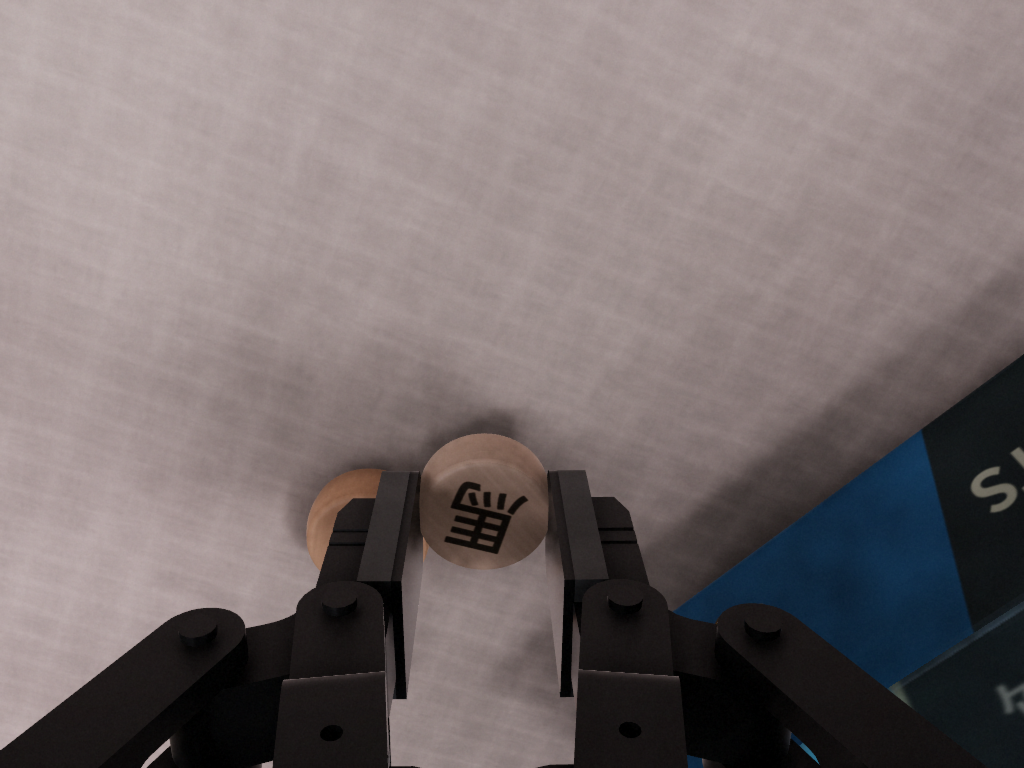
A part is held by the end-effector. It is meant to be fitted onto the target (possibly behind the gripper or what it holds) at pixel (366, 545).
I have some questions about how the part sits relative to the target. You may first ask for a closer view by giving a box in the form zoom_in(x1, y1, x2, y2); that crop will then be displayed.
zoom_in(180, 140, 740, 700)
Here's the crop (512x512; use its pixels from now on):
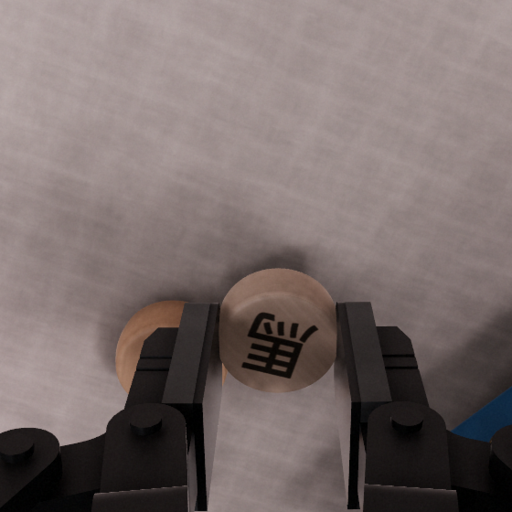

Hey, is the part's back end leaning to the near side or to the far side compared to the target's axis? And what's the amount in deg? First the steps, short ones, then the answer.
If it were straight, the part would be seen about 34° from end-on
It's seen about 33° from end-on
Its back end leans 34 - 33 = 1° to the near side, so its leading end points to the far side
Answer: near side, 1°

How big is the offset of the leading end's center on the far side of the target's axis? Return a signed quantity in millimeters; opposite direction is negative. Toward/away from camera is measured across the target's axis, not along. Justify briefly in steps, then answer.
Leading end at [278, 316], target at [170, 371]
Gap along the axis ≈ 3.0 mm
Pushed straight on, it lands at [278, 308]
Its miss has a component of 70.1 px to the near side
Scale that way ≈ 3.81 px/mm
Offset = 70.1 / 3.81 = 18.4 mm
Answer: -18.4

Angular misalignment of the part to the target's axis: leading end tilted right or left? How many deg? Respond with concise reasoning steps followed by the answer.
Leading end at [278, 316]
10 mm back along its center line: [278, 344]
If it were straight, that would be at [278, 345]
The difference has a component of 0.3 px left
At about 5.02 px/mm, that's 0.3 / 5.02 = 0.1 mm
Its back end leans asin(0.1 / 10) = 1° that way, so its leading end points right
Answer: right, 1°

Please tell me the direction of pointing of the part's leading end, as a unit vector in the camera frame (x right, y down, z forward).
[-0.03, -0.46, 0.89]
